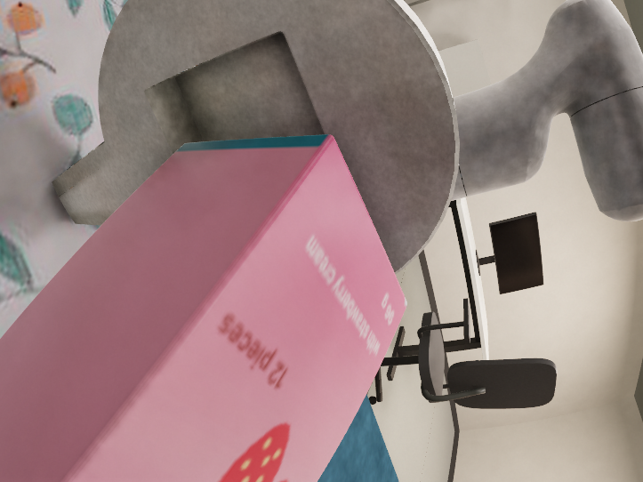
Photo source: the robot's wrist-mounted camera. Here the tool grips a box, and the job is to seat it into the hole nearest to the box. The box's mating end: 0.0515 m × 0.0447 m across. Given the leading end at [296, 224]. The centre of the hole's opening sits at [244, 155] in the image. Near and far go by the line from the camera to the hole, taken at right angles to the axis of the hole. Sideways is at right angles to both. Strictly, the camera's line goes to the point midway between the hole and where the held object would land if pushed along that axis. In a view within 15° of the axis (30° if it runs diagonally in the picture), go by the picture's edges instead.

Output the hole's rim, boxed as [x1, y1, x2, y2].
[143, 27, 359, 243]

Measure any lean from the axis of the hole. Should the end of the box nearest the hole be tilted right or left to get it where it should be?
left

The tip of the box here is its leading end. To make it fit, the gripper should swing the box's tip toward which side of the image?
Left

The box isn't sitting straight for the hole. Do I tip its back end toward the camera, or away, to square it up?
Toward

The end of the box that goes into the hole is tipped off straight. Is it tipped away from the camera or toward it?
toward

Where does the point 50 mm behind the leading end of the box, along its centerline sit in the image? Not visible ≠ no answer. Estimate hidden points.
[165, 404]

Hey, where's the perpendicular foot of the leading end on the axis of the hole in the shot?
[222, 177]

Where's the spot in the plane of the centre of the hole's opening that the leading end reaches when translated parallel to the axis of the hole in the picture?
[311, 196]

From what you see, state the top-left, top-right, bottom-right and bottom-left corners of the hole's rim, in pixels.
[143, 90], [282, 27], [359, 224], [220, 243]

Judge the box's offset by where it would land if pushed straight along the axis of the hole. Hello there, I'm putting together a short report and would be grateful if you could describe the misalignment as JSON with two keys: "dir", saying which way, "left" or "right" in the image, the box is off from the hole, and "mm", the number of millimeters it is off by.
{"dir": "right", "mm": 21}

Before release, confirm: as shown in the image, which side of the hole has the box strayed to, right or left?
Right

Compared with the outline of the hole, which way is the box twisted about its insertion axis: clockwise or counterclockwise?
It's twisted clockwise.

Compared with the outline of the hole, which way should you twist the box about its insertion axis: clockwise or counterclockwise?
Twist it counterclockwise.
